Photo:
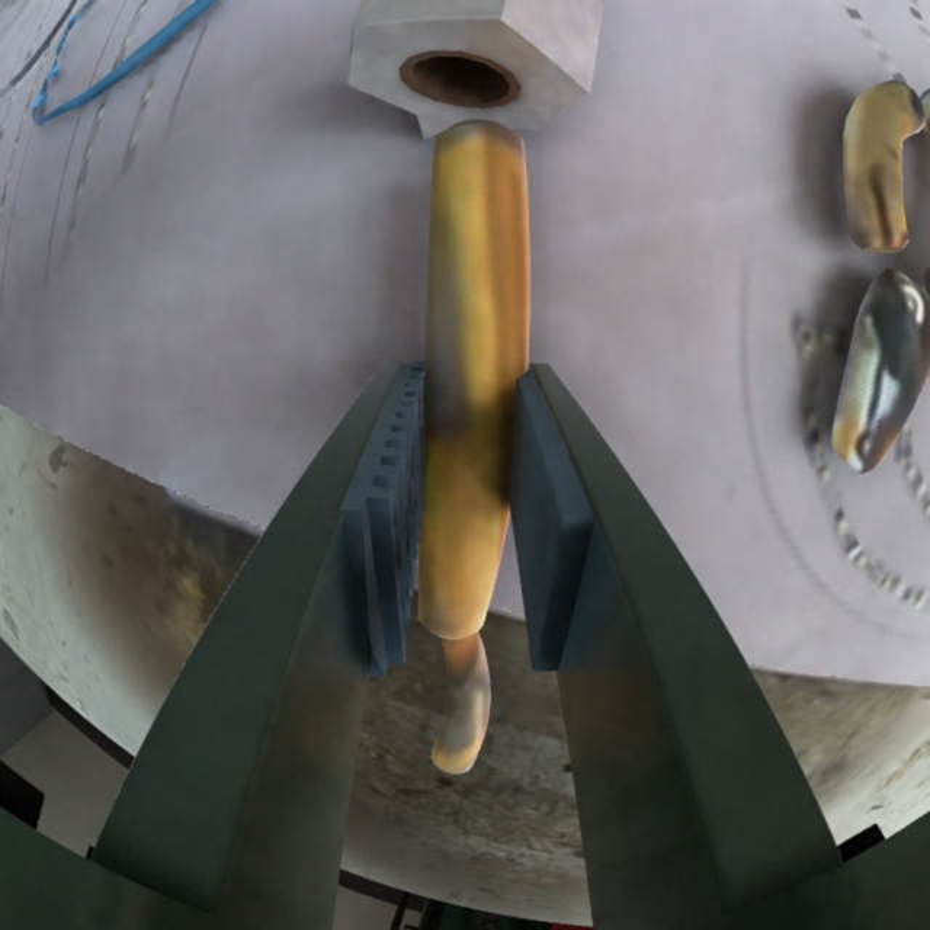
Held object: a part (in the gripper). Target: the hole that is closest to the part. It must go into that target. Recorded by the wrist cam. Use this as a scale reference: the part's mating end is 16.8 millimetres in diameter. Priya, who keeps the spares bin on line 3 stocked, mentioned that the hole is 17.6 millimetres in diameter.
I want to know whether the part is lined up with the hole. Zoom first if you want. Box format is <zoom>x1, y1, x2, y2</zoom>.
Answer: <zoom>240, 0, 810, 570</zoom>
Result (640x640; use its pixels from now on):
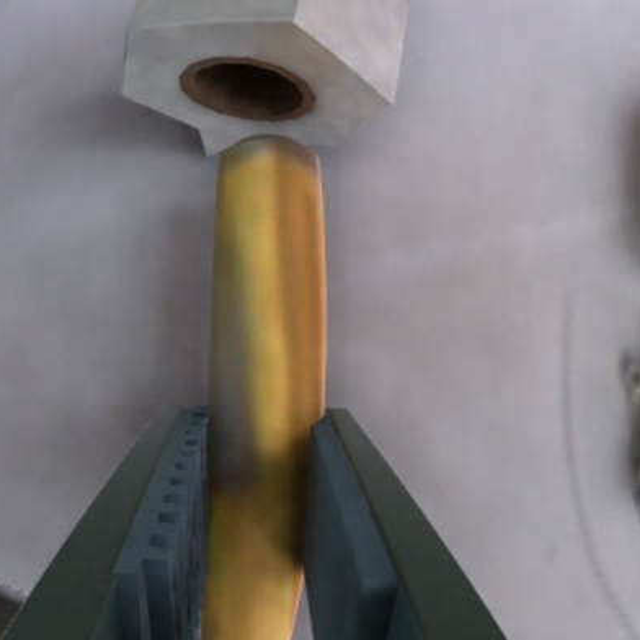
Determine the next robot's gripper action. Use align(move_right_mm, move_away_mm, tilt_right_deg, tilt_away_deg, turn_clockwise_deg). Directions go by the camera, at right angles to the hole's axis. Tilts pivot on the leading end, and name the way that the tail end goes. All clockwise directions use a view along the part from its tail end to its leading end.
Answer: align(-5.6, -4.3, -7, 2, 0)
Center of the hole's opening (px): [246, 91]
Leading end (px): [271, 146]
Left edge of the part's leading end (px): [228, 143]
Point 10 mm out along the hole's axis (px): [234, 144]
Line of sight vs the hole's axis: 61°
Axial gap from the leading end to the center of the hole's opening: 7.3 mm
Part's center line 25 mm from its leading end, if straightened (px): [242, 290]
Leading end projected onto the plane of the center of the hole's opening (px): [279, 109]
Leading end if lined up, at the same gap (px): [237, 130]
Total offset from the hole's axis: 7.1 mm
